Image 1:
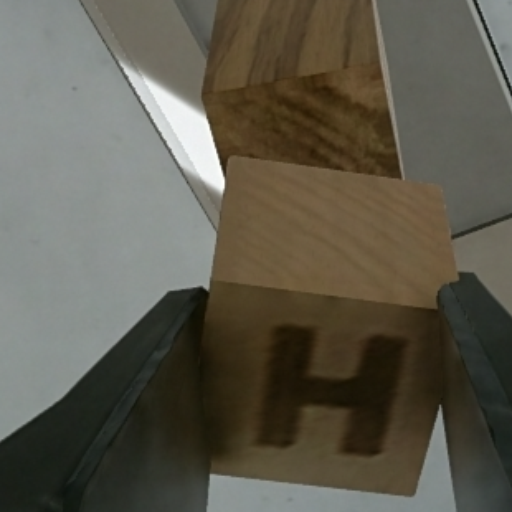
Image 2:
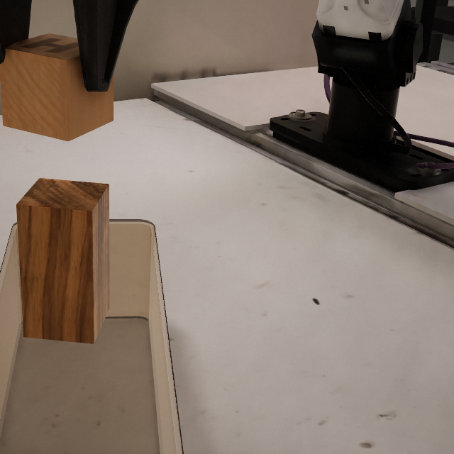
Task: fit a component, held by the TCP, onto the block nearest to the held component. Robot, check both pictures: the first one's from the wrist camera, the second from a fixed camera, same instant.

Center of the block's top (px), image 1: x=308, y=156
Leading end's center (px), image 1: x=319, y=257
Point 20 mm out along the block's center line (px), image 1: x=308, y=224
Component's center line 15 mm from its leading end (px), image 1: x=319, y=322
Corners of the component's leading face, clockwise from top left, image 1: x=229, y=153, x=442, y=183, x=400, y=352, x=204, y=327
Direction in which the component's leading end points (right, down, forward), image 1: [-0.02, -0.47, 0.88]
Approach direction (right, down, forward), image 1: [-0.03, -0.50, 0.87]
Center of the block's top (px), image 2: x=64, y=193
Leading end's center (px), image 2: x=59, y=123
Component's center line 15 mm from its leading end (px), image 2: x=58, y=84
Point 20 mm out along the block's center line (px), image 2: x=63, y=144
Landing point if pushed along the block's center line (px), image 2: x=61, y=192
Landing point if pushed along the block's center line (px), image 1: x=317, y=159

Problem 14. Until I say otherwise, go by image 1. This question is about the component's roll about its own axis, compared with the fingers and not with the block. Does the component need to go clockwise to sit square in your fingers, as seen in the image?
No

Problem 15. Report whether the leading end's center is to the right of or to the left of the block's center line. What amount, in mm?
1.5 mm right

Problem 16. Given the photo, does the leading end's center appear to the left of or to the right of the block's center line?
Right

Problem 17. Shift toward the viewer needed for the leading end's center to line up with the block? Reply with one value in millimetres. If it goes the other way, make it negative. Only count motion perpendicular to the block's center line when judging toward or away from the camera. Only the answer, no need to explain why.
0.5

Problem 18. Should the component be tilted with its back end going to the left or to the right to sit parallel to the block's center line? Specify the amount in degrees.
0.6° right

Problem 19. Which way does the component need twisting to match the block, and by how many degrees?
Counterclockwise, 20.5°

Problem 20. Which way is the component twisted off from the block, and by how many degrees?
Clockwise, 20.5°

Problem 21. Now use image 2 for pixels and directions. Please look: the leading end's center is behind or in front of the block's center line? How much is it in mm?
1.1 mm behind

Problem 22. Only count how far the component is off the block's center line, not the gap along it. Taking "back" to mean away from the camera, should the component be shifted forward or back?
forward

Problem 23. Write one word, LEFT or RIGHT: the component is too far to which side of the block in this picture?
LEFT

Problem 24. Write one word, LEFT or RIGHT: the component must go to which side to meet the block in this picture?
RIGHT
